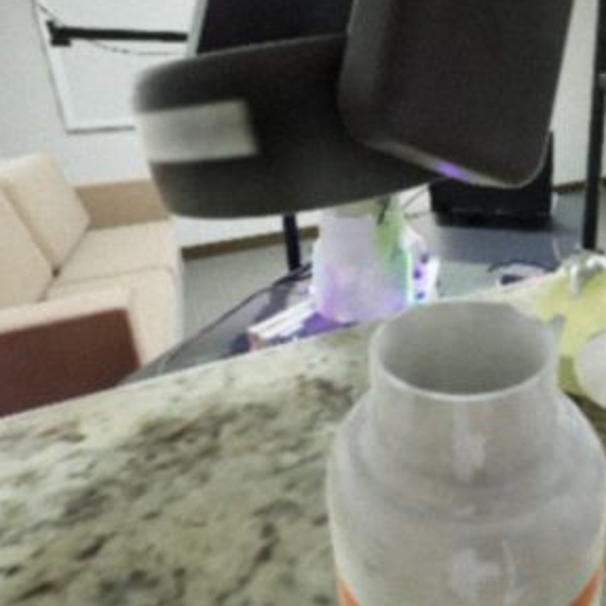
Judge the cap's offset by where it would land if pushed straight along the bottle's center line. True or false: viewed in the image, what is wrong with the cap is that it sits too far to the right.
False

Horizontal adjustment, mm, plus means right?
17.3 mm

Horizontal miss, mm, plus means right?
-17.3 mm

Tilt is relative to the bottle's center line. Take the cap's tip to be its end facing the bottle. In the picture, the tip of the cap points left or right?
right

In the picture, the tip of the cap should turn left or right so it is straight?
left

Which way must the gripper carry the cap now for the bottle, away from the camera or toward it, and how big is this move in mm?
Away from the camera, 8.4 mm.

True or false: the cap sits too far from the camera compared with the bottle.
False
